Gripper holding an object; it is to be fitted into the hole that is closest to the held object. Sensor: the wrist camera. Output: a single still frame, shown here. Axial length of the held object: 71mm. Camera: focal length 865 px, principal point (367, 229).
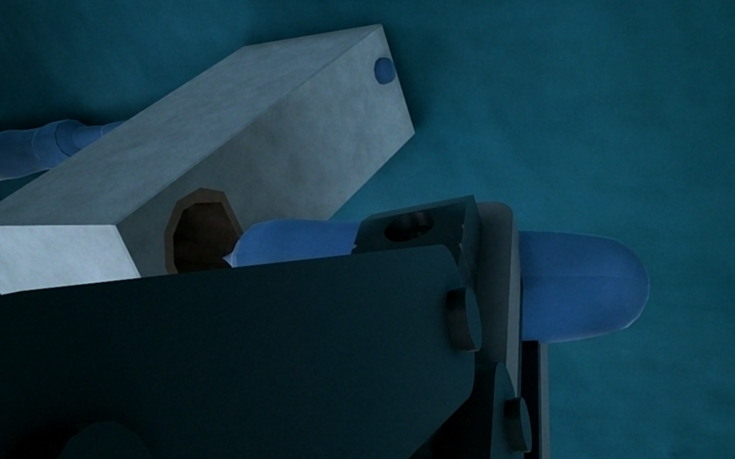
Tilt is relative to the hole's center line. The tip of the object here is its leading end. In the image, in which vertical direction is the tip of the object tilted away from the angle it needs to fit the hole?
Up
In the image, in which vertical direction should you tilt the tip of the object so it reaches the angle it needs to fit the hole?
Down
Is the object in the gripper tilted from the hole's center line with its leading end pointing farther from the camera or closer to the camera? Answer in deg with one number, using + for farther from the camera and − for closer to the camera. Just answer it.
-4
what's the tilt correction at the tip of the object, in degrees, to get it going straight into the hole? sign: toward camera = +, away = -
-4°
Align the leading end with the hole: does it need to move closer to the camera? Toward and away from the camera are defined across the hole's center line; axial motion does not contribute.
no
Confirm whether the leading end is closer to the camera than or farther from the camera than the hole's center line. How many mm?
4 mm closer
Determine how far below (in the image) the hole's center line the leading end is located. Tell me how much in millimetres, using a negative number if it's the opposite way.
2
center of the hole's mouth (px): (209, 248)
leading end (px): (222, 257)
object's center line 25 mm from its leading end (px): (346, 271)
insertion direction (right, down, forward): [-0.82, 0.00, 0.57]
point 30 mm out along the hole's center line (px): (344, 250)
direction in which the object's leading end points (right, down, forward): [-0.86, -0.07, 0.51]
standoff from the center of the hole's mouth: 7 mm
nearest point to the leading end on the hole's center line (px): (239, 248)
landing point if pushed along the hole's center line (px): (192, 257)
